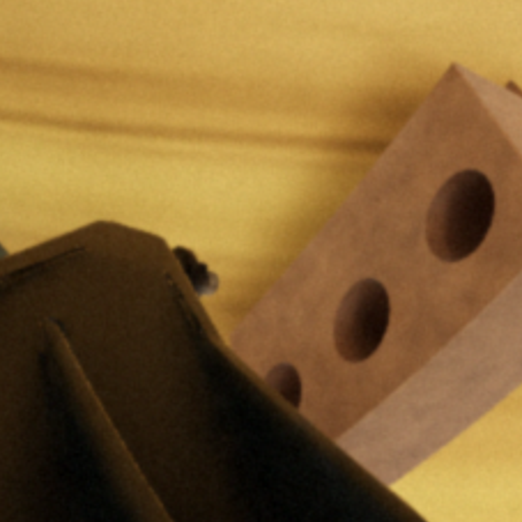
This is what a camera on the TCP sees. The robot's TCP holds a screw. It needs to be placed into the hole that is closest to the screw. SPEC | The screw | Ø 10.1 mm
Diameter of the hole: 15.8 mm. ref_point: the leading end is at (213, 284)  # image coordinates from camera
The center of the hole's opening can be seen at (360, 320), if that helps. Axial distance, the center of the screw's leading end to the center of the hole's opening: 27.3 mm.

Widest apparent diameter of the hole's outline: 87 px
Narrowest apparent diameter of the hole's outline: 53 px
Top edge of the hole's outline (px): (371, 278)
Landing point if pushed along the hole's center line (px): (342, 318)
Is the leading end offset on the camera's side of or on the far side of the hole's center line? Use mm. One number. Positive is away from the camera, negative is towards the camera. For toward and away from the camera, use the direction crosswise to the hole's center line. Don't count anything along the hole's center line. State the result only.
5
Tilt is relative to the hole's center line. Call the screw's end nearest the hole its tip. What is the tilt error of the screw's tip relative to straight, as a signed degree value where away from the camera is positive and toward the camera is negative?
+8°
